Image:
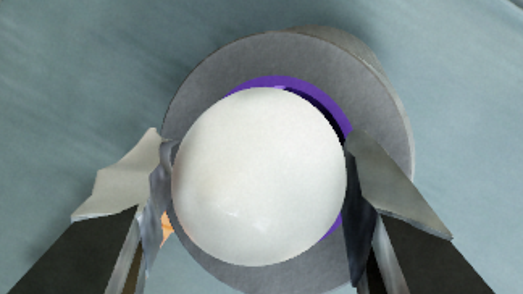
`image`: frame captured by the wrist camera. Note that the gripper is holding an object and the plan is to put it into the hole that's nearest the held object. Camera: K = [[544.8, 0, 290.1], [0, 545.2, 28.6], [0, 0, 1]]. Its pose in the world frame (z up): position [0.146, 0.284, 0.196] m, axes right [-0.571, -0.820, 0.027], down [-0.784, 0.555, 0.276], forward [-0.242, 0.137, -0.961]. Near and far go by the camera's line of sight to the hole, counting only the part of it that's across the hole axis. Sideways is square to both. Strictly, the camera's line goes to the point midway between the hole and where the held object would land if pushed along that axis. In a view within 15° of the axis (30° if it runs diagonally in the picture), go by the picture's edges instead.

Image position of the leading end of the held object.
(266, 170)
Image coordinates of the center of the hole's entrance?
(275, 161)
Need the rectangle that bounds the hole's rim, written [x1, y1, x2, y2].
[206, 85, 349, 239]
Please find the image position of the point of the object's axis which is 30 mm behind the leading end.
(219, 197)
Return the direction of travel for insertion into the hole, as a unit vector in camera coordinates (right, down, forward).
[0.25, 0.13, 0.96]
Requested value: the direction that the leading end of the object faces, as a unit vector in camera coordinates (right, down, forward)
[0.24, 0.08, 0.97]
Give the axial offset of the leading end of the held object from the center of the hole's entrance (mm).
16 mm
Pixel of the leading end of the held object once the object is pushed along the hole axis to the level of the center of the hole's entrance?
(284, 162)
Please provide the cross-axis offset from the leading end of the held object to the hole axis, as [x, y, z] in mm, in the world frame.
[1.3, 1.8, -0.7]
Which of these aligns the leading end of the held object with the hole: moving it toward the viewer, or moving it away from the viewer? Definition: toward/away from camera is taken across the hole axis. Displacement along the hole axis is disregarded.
Away
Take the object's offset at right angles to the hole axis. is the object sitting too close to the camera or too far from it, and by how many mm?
too close to the camera, 2 mm
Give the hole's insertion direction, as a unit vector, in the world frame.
[-0.48, 0.00, -0.88]
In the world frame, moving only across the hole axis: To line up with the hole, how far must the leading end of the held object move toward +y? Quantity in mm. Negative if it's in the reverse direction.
2
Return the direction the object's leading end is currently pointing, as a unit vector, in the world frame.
[-0.44, -0.02, -0.90]
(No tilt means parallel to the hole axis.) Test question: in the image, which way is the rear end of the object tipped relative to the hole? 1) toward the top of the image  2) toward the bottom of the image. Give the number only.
2
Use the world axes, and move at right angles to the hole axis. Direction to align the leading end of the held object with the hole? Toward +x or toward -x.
+x
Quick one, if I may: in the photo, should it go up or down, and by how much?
Up, 1 mm
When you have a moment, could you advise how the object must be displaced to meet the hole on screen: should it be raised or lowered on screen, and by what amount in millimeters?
Raised, 1 mm
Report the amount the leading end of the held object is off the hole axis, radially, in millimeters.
2 mm
